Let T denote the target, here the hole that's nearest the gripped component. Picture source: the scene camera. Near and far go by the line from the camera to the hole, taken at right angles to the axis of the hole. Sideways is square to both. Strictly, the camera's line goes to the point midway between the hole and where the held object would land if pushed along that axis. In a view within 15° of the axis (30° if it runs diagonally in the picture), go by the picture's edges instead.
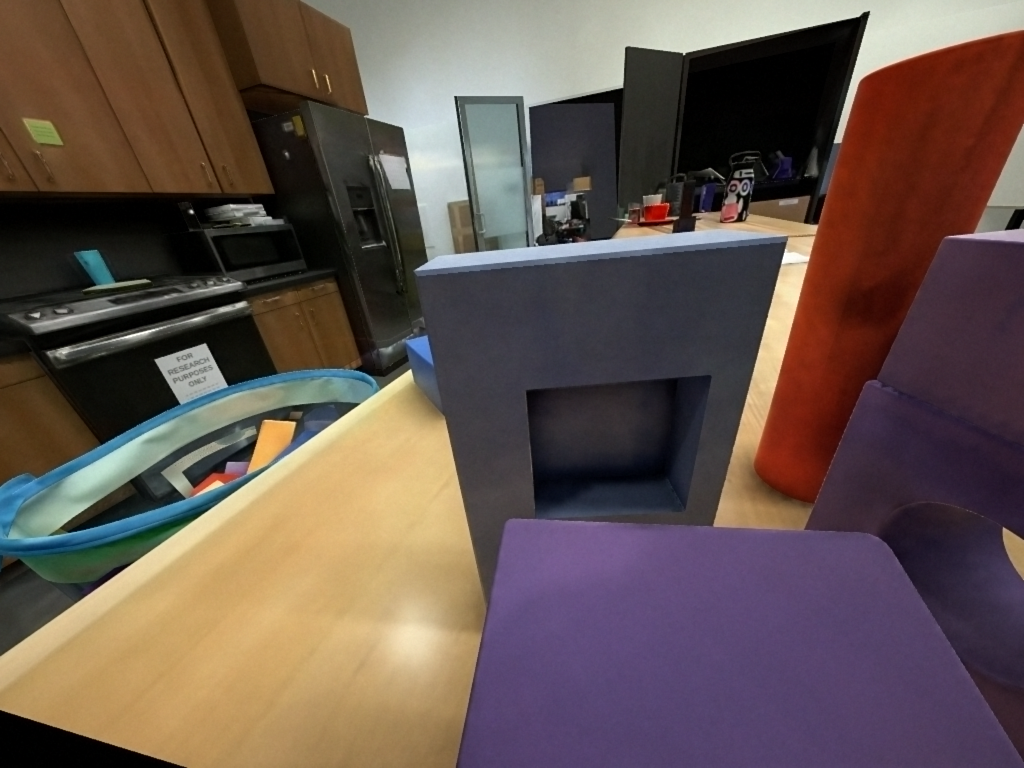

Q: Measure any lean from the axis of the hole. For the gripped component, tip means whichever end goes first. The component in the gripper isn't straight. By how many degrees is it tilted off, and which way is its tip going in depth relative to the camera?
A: 11°, tip toward the camera
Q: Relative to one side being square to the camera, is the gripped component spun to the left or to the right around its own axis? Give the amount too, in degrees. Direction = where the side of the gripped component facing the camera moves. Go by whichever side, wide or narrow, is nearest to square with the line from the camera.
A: right, 4°
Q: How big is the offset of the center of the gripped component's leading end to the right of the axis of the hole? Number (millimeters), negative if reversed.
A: -0.1
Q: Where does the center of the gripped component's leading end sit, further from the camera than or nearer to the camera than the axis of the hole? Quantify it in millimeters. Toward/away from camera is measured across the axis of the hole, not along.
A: nearer, 3.0 mm
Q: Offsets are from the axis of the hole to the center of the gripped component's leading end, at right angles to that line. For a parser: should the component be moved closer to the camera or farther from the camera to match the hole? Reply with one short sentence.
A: It should be moved farther from the camera.
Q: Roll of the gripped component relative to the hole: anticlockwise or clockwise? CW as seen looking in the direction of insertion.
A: anticlockwise
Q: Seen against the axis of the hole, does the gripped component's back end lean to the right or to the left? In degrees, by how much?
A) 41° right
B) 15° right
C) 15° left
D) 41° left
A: C
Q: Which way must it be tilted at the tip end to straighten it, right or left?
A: left
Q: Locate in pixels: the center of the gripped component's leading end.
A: (660, 580)
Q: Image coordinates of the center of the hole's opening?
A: (612, 456)
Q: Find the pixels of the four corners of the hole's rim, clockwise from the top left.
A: (524, 388), (712, 374), (685, 511), (535, 519)
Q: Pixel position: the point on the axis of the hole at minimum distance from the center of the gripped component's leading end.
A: (665, 592)
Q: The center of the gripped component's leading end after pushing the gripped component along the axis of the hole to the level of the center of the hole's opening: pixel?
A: (608, 446)
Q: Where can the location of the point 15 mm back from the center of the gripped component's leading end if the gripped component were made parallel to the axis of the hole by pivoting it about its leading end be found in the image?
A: (713, 717)
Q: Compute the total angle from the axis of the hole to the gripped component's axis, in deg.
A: 18°
